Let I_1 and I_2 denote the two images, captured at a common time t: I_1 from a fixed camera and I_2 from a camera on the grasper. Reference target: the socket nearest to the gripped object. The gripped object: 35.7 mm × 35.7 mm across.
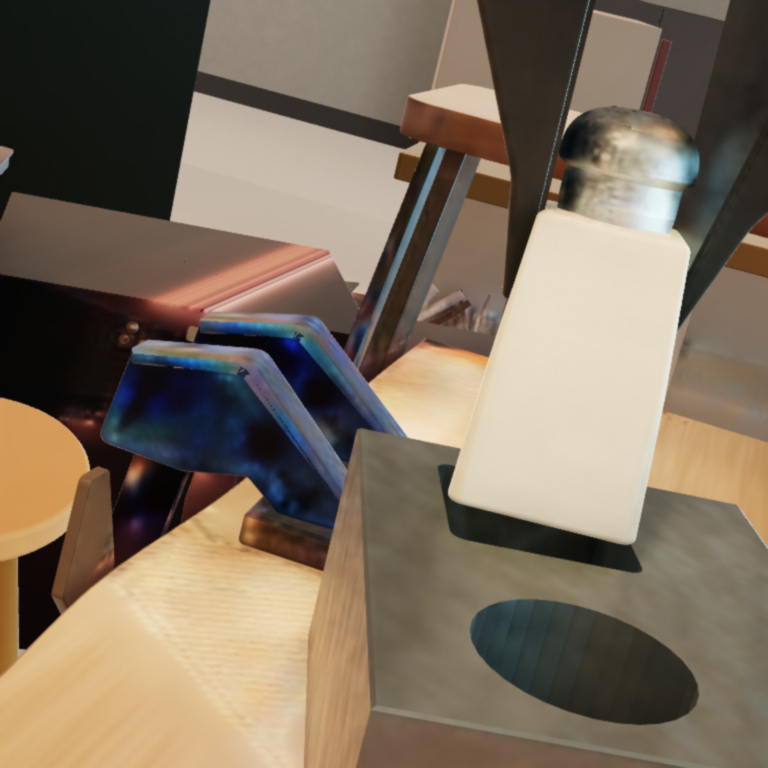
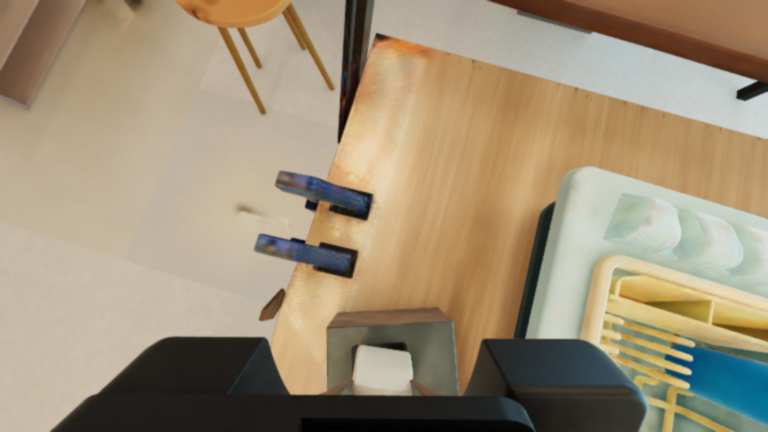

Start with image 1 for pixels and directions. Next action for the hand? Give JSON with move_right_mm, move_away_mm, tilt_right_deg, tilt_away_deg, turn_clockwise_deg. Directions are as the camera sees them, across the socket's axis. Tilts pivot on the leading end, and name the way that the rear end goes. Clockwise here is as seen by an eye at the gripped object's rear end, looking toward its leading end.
{"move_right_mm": -0.3, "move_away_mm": 0.7, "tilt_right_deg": 1, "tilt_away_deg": -4, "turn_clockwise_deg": -11}
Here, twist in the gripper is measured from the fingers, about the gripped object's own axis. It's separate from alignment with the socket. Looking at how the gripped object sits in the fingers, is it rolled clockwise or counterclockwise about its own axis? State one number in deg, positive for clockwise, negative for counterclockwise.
8
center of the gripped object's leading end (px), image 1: [541, 497]
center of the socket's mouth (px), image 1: [535, 515]
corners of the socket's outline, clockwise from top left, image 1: [436, 462], [607, 496], [645, 575], [451, 537]
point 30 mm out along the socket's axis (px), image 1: [575, 374]
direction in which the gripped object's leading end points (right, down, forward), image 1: [-0.21, 0.95, 0.23]
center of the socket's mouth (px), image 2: [380, 373]
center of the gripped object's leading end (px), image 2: [380, 377]
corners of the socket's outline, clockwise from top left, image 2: [351, 345], [406, 342], [409, 402], [352, 405]
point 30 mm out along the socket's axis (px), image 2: [380, 395]
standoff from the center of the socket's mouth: 4 mm
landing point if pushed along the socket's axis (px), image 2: [380, 374]
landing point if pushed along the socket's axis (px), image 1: [536, 517]
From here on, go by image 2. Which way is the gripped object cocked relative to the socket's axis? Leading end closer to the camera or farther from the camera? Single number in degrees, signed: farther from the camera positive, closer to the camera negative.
4
